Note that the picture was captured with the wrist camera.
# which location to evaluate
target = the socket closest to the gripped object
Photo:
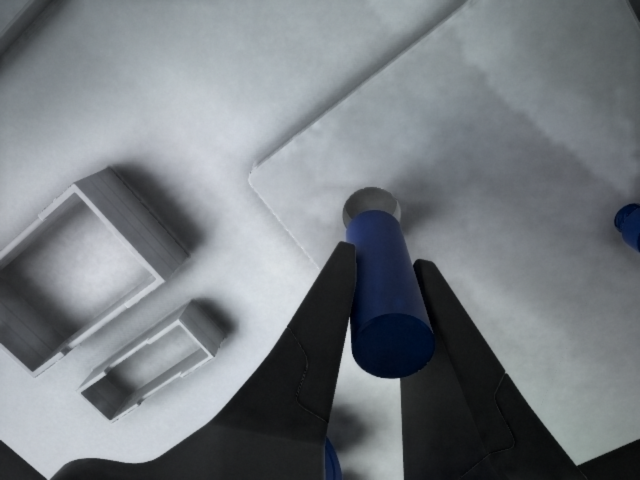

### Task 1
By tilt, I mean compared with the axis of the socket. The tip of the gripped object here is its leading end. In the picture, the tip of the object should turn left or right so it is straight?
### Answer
right
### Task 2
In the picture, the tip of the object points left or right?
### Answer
left
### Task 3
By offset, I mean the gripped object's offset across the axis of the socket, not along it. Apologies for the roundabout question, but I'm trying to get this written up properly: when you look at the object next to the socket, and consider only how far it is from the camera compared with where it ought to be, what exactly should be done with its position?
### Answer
Move it closer to the camera
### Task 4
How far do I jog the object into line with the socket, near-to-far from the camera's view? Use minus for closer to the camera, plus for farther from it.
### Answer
-4 mm
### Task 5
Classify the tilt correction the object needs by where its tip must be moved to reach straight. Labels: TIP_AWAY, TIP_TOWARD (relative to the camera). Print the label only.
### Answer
TIP_AWAY
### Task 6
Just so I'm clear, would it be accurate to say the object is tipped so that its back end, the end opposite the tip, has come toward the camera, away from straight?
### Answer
No
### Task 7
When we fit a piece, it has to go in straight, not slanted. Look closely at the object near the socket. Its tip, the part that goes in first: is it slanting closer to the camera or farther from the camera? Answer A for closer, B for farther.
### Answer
A
